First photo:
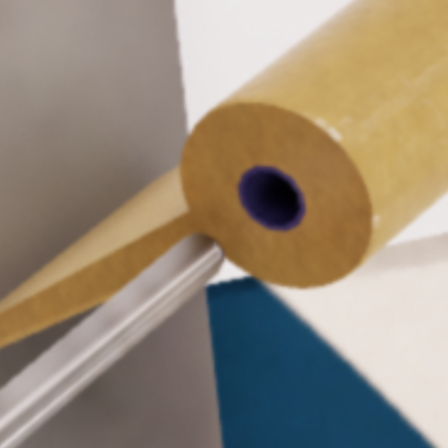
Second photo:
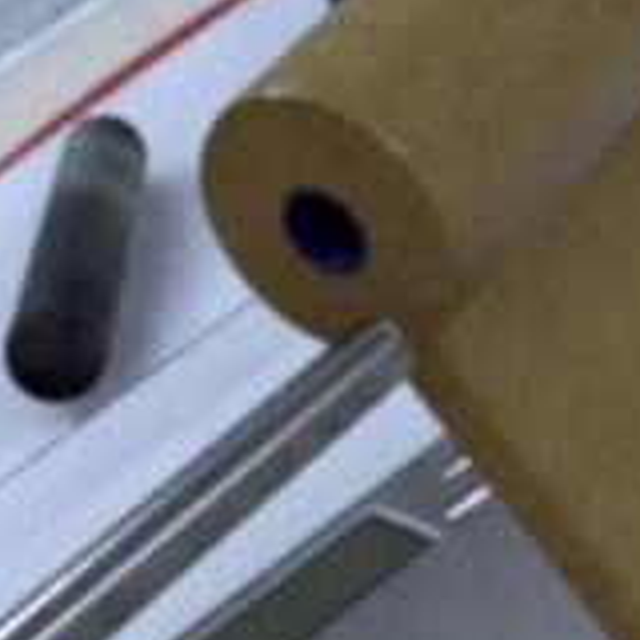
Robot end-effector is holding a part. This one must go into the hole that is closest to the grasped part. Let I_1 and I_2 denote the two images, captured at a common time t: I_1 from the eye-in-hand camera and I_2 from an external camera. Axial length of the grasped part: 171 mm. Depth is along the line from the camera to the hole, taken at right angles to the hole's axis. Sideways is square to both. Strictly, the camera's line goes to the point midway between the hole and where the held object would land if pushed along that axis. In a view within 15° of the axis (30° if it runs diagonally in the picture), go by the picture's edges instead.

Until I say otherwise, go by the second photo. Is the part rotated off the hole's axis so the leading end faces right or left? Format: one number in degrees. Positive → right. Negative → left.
6
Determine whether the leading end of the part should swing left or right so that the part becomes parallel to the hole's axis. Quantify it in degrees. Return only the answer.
left, 6°
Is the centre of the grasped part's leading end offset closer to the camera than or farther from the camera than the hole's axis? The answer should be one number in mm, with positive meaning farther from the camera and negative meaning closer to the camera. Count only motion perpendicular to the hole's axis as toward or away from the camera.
0.5
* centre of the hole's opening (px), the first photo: [271, 198]
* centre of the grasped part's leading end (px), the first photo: [206, 250]
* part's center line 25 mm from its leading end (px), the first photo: [29, 399]
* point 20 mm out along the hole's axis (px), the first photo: [110, 329]
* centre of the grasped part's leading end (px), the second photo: [391, 343]
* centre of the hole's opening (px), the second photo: [324, 232]
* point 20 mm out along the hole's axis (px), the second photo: [123, 438]
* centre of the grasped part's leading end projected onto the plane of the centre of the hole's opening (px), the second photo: [409, 322]
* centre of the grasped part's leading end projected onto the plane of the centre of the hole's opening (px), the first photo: [222, 237]
